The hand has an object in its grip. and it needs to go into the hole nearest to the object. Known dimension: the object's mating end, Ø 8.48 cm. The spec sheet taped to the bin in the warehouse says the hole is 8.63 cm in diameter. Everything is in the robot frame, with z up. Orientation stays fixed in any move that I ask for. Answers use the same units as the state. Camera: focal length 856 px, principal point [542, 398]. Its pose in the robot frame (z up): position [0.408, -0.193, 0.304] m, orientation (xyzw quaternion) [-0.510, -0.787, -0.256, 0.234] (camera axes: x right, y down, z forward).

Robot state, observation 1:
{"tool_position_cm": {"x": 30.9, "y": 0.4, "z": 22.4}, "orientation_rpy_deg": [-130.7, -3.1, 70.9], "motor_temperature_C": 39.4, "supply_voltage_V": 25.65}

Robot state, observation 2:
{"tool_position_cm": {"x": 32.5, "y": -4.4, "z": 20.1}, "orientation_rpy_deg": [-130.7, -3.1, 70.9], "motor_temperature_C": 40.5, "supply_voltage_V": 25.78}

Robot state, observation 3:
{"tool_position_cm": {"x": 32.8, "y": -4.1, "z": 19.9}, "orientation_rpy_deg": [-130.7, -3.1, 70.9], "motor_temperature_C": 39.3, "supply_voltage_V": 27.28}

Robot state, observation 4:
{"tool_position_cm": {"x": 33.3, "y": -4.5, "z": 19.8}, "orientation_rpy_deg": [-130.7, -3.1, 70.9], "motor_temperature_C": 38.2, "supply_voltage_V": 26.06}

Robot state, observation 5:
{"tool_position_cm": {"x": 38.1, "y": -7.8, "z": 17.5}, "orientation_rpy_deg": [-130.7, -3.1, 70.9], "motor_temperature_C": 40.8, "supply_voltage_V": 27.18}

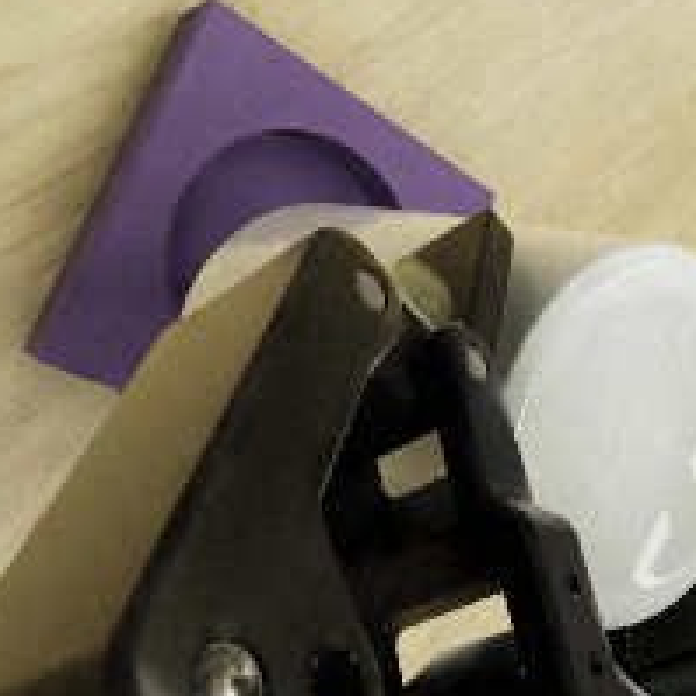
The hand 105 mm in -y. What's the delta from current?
{"x": 0.0, "y": -10.5, "z": 0.0}
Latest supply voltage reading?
27.18 V
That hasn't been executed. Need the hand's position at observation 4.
{"x": 33.3, "y": -4.5, "z": 19.8}
